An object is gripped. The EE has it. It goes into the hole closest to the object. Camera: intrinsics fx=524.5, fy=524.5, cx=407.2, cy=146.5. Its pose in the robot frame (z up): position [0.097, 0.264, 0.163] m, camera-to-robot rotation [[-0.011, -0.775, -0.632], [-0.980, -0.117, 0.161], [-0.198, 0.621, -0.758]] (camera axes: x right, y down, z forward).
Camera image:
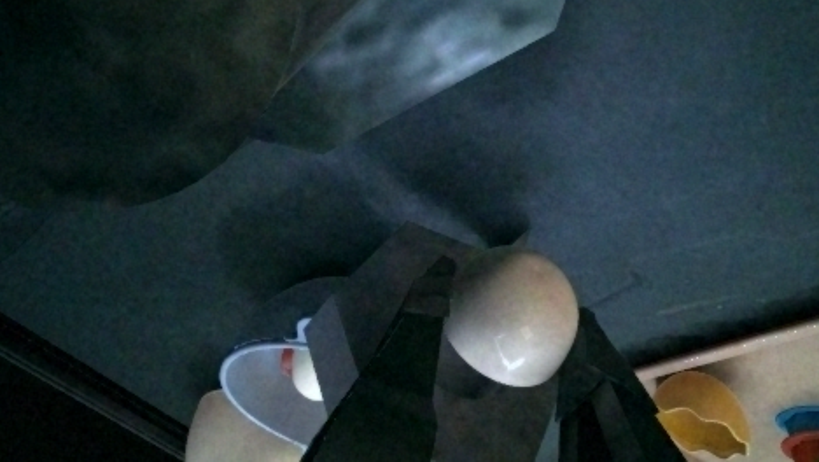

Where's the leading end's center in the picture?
(500, 325)

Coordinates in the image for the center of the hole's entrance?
(459, 336)

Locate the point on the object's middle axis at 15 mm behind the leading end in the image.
(520, 296)

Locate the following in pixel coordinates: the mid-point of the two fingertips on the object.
(506, 290)

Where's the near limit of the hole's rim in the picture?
(418, 365)

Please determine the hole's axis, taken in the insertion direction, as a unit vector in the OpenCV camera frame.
[-0.46, 0.62, 0.63]

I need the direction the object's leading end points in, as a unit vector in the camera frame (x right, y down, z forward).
[-0.28, 0.76, 0.59]

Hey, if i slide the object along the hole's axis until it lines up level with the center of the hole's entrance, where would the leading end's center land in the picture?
(466, 349)

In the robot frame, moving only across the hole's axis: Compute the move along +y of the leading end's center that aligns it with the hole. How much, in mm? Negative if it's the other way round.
+3

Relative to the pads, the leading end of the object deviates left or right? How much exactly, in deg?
4° right

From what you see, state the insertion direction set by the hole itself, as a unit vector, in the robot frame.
[-0.88, 0.48, 0.00]

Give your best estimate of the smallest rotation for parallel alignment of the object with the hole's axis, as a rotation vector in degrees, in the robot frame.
[-2, -4, -12]

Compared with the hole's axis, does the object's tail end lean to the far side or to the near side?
Near side

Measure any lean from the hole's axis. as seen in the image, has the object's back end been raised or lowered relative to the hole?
it's been raised.

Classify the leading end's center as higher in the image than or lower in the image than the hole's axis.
Lower
